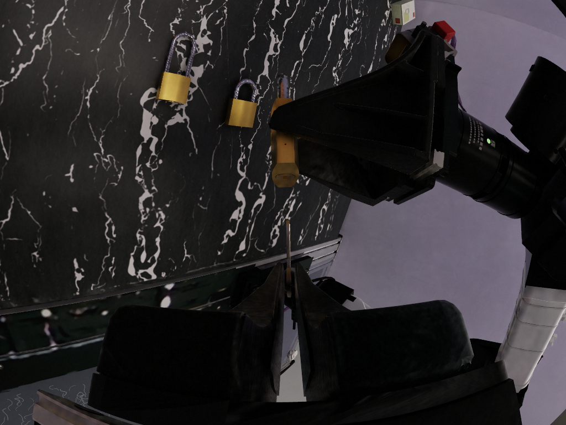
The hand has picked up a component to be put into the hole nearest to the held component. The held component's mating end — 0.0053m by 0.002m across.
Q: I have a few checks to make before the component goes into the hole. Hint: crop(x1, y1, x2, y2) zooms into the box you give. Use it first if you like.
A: crop(190, 120, 340, 270)
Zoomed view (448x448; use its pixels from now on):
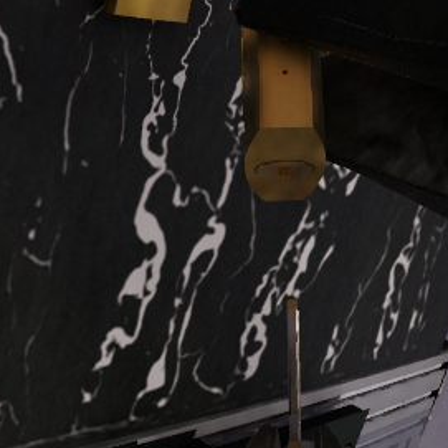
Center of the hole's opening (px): [284, 170]
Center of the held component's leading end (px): [292, 299]
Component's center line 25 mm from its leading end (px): [295, 438]
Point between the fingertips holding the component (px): [291, 415]
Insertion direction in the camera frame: [-0.03, -0.99, 0.16]
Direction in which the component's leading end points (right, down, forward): [-0.02, -1.00, 0.07]
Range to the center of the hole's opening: 15.4 cm
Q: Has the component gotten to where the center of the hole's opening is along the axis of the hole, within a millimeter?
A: No
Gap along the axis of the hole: 26.1 mm
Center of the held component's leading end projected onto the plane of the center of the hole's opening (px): [287, 160]
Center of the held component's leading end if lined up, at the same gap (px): [289, 304]
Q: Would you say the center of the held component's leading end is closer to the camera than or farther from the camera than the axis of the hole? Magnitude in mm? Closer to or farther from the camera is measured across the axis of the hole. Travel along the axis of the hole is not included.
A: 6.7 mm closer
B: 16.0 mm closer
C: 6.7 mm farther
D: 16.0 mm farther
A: A
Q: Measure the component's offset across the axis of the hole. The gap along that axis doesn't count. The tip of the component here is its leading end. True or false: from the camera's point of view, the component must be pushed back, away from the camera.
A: True
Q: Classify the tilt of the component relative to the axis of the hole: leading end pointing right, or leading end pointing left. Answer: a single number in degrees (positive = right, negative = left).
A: 1
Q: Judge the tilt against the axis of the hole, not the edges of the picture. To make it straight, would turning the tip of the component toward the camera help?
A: No
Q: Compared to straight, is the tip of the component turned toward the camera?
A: Yes
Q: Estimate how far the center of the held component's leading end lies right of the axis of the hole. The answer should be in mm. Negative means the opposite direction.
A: 0.6
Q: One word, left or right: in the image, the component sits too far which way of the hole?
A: right
